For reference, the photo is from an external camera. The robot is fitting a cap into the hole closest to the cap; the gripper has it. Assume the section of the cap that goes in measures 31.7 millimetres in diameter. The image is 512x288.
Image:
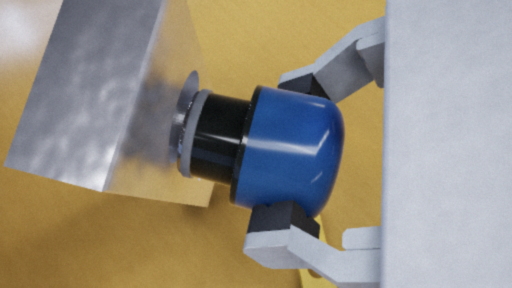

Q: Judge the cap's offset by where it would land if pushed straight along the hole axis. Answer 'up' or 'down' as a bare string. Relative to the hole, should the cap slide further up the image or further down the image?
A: up
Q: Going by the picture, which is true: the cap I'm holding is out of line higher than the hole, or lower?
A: lower
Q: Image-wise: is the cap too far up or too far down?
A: Too far down
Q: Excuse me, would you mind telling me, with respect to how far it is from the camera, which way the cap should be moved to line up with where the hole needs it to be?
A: Nearer the camera
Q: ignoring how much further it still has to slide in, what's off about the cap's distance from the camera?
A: it's too far
